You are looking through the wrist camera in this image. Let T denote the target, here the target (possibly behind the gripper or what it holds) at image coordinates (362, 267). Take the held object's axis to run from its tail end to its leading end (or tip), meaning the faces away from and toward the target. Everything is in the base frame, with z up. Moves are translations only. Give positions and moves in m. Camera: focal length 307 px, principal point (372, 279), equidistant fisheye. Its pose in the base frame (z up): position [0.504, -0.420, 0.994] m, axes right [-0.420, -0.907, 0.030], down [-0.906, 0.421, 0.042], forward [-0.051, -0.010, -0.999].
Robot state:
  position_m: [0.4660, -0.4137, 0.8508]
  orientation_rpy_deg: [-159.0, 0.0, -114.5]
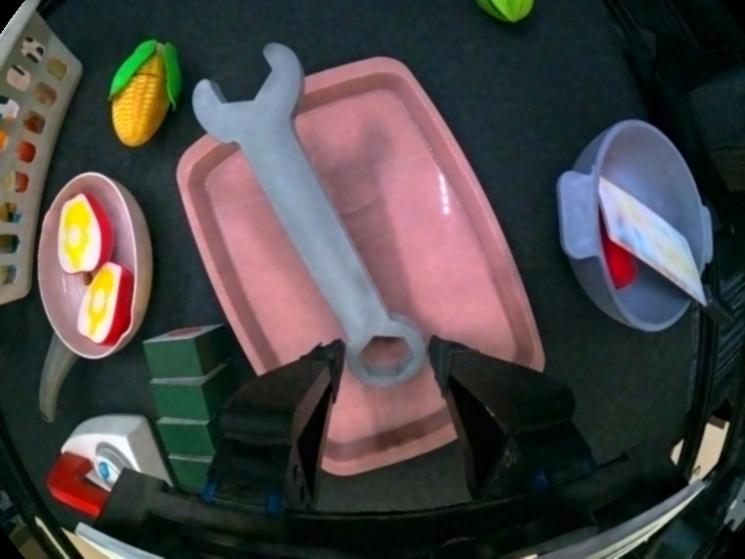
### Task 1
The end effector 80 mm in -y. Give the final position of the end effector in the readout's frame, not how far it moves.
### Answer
[0.4660, -0.4937, 0.8508]
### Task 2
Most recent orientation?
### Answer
[-159.0, 0.0, -114.5]
